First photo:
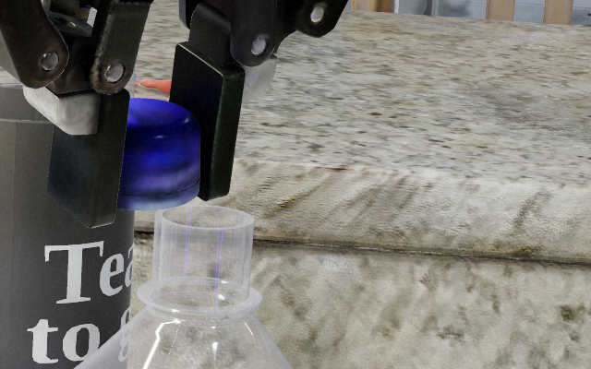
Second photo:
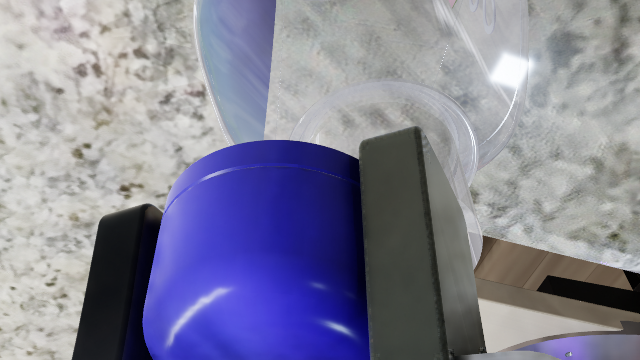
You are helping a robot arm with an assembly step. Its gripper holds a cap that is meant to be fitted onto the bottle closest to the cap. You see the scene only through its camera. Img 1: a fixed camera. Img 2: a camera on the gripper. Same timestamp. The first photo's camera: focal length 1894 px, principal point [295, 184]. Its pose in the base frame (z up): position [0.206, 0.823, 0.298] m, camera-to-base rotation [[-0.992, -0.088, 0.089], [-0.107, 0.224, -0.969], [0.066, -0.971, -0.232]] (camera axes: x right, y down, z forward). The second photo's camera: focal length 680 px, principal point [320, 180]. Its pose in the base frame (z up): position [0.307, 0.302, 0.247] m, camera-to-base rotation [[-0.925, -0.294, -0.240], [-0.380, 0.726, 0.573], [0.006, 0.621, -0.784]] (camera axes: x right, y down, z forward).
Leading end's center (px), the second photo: [285, 224]
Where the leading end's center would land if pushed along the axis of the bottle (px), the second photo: [287, 199]
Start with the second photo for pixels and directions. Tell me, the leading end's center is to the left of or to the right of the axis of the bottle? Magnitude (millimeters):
Left, 14.5 mm
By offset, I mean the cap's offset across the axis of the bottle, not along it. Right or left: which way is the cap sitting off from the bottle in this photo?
left
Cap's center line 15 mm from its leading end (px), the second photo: [276, 327]
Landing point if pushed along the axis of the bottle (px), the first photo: [138, 207]
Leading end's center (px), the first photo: [139, 187]
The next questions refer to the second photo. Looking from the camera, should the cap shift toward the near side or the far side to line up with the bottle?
Far side
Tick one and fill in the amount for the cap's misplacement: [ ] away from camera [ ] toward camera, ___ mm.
Toward camera, 10.7 mm
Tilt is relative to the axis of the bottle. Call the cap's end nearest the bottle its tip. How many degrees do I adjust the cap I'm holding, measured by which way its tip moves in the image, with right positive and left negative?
-3°
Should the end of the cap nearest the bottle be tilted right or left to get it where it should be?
left
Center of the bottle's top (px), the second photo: [394, 252]
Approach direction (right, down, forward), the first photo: [-0.07, 0.97, 0.23]
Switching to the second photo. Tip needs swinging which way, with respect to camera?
Away from the camera.
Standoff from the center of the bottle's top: 5.1 mm
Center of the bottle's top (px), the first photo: [204, 216]
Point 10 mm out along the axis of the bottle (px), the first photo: [207, 178]
